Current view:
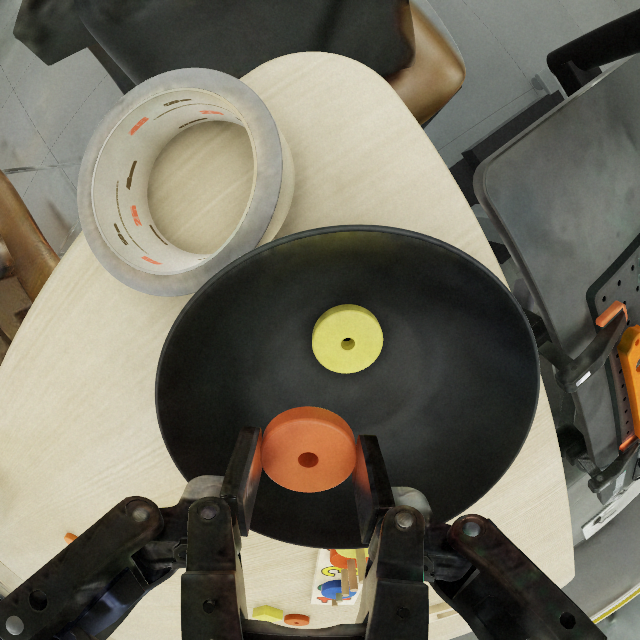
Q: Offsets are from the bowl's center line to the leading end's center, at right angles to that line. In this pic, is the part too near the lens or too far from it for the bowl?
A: Too near
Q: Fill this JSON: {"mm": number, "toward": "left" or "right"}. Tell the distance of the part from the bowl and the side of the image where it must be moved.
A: {"mm": 19, "toward": "right"}
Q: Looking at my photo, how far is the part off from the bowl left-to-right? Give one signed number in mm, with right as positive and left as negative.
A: -19 mm
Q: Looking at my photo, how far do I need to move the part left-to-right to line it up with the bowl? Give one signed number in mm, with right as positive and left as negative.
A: +19 mm
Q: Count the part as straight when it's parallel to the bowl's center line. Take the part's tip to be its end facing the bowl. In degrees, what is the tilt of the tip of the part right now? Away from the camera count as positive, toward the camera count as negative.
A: +5°
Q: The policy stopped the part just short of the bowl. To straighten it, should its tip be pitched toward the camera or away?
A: Its tip should be pitched toward the camera.
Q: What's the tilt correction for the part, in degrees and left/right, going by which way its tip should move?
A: 2° right
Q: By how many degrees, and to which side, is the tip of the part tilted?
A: 2° to the left
